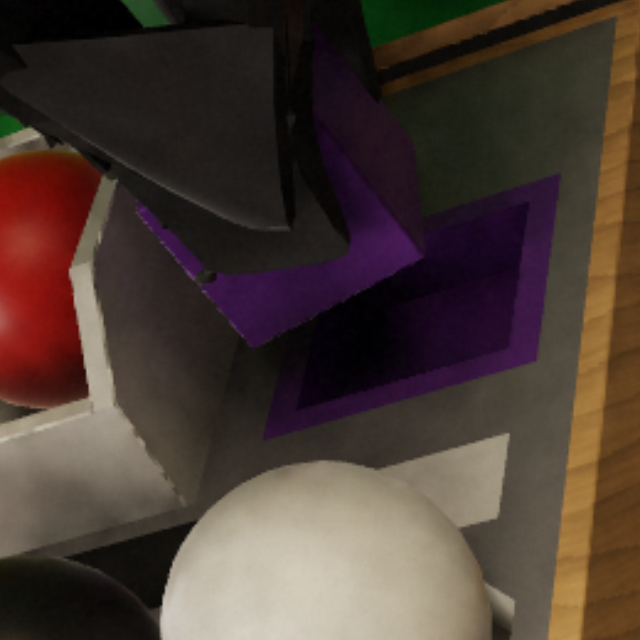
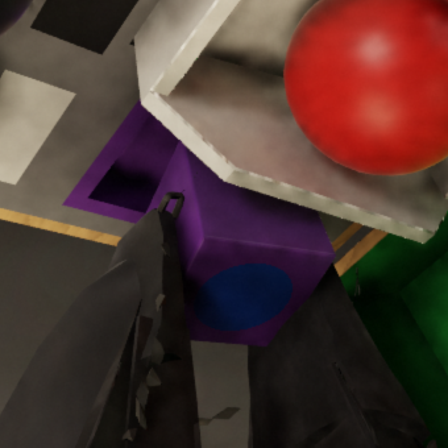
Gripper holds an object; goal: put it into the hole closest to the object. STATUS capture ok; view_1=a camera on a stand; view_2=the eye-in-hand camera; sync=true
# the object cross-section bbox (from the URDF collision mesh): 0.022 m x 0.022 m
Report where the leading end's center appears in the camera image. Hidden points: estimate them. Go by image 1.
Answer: (336, 246)
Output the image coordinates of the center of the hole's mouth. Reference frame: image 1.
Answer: (414, 304)
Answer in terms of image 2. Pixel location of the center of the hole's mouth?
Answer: (177, 173)
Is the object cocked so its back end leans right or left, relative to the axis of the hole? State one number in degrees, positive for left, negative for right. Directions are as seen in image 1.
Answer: 6
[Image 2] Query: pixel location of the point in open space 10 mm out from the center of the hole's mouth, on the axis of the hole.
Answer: (184, 216)
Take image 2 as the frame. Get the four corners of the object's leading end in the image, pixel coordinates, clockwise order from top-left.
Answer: (181, 133), (297, 156), (247, 242), (137, 227)
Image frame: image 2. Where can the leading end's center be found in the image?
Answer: (217, 192)
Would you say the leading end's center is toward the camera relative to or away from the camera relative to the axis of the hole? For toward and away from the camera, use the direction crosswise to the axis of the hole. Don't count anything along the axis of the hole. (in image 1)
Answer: Away
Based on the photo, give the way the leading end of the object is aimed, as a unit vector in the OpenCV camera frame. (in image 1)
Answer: [0.57, 0.68, 0.46]
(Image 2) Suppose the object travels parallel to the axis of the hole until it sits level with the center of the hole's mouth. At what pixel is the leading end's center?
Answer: (209, 157)
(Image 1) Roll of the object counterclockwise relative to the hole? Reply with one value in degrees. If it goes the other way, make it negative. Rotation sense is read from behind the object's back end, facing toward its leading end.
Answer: 11
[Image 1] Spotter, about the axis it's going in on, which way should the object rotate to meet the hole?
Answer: Clockwise
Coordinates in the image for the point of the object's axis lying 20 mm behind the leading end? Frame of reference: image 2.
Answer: (240, 286)
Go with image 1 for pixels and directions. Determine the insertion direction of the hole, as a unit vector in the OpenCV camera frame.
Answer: [0.48, 0.74, 0.47]
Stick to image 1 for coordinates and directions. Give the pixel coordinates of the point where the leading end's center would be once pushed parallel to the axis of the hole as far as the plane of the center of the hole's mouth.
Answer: (369, 300)
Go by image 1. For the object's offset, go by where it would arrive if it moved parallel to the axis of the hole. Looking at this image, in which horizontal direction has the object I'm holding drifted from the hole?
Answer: To the left.
